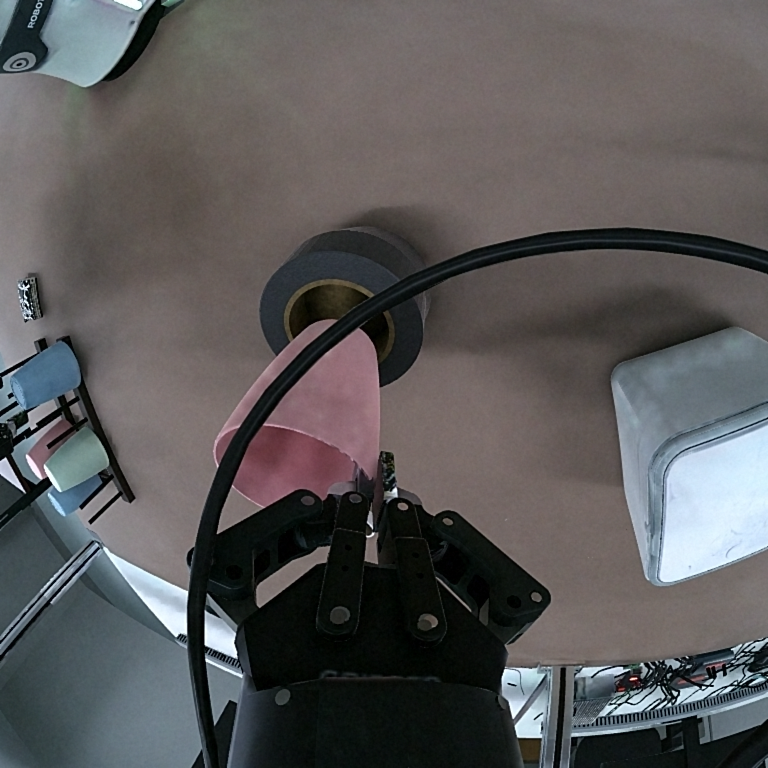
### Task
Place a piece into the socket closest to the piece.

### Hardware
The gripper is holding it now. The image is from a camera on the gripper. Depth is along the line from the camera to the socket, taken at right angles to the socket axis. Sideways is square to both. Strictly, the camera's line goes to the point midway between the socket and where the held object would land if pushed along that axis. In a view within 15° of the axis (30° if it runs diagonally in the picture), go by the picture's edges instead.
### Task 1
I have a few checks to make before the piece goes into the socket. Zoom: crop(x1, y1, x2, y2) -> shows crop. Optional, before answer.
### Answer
crop(170, 200, 540, 570)
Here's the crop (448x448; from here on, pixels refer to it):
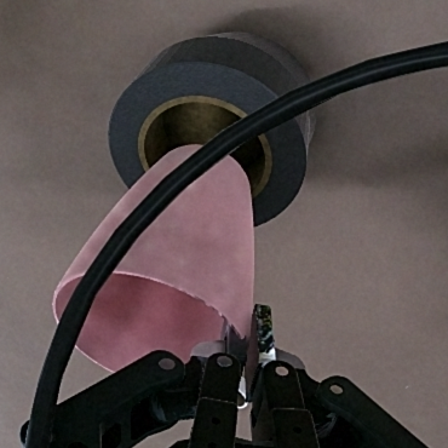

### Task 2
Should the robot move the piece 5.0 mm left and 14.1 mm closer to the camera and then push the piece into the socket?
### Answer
Yes. It's already straight, so go ahead.

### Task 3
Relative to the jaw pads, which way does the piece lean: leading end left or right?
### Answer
right
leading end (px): (202, 184)
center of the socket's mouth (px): (203, 157)
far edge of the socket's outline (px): (186, 200)
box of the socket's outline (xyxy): [144, 102, 265, 205]
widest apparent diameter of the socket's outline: 124 px
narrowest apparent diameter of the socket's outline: 99 px
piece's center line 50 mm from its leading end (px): (179, 246)
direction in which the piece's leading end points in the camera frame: [0.13, -0.65, 0.75]
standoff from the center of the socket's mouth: 4.0 mm
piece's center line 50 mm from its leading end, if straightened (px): (179, 248)
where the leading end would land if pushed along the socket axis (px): (204, 179)
